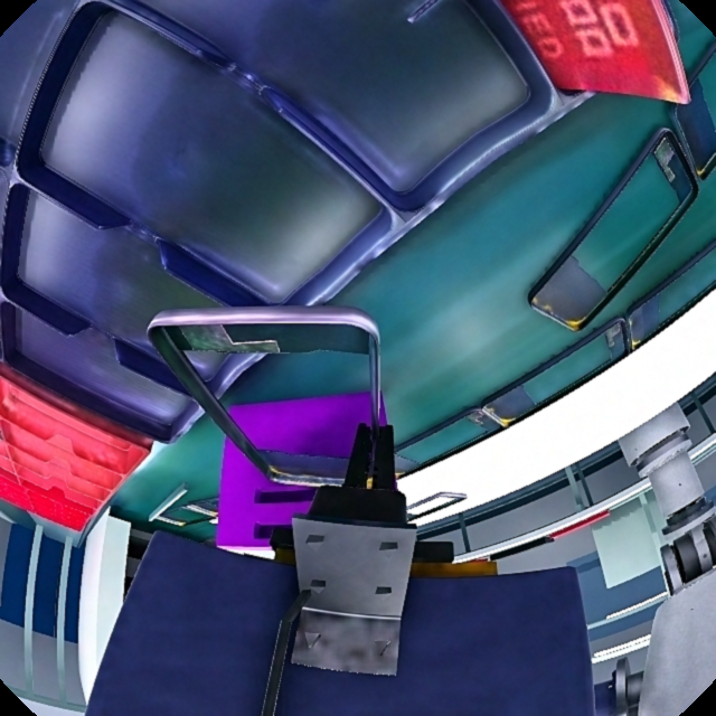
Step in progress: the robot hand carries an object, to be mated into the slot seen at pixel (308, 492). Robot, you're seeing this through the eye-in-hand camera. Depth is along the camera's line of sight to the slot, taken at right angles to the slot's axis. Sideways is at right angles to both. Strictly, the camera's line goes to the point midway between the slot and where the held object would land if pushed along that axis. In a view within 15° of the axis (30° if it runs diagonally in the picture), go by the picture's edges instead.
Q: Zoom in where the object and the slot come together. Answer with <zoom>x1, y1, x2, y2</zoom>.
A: <zoom>160, 240, 520, 600</zoom>
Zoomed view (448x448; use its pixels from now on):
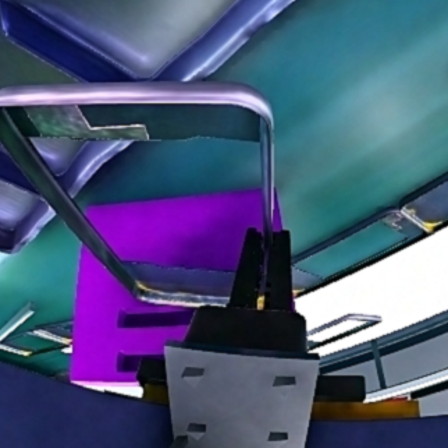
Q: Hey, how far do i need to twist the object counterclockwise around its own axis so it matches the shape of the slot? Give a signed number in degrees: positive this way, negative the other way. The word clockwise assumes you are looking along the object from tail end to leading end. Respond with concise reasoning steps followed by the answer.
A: Across its leading end, its midline runs from (146,296) to (263,305)
Matched to the slot, that would run from (145,305) to (263,295)
So it's rolled about 10° clockwise
=> 10
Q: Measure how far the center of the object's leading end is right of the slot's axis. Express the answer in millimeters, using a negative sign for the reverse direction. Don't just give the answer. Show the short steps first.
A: Leading end at (203,301), slot at (184,314)
Gap along the axis ≈ 5.1 mm
Pushed straight in, it lands at (205,304)
Its miss has a component of 22.7 px right
Scale that way ≈ 1.71 px/mm
Offset = 22.7 / 1.71 = 13.3 mm
=> 13.3
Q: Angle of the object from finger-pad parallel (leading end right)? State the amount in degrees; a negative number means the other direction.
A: 0
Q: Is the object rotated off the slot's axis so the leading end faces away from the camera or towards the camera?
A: away
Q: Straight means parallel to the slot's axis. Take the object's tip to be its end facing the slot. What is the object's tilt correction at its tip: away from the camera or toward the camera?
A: The tip needs 3° toward the camera.
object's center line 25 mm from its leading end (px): (196,288)
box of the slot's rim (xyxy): [117, 298, 255, 328]
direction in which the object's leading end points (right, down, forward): [0.05, 0.60, 0.79]
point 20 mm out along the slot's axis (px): (177,303)
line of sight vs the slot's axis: 21 degrees
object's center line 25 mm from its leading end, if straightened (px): (196,286)
